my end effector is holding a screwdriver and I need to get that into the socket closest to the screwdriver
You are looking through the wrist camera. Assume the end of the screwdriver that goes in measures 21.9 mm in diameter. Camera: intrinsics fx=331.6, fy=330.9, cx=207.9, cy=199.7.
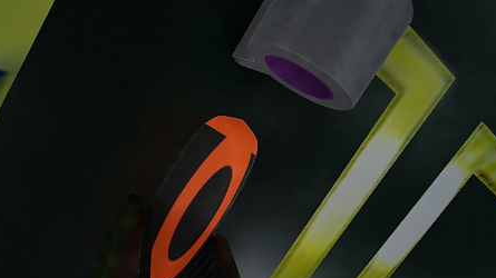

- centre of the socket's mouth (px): (298, 78)
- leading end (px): (242, 119)
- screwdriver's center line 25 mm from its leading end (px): (200, 188)
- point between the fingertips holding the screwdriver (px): (166, 245)
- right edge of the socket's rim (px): (328, 97)
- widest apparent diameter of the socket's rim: 71 px
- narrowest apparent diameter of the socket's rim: 19 px
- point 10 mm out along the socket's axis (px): (281, 106)
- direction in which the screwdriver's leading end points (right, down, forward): [0.52, -0.83, -0.17]
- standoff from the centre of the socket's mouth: 20.8 mm
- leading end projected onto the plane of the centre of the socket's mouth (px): (281, 57)
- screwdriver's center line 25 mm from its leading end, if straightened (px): (200, 189)

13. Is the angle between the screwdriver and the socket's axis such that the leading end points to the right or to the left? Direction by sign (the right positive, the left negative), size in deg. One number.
0

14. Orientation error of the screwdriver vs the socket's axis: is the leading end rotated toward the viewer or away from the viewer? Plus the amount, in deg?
0 degrees

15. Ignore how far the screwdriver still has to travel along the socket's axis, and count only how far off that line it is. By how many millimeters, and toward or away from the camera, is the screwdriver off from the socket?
9.9 mm toward the camera.

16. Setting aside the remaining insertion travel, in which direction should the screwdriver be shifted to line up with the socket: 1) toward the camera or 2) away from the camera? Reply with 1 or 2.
2
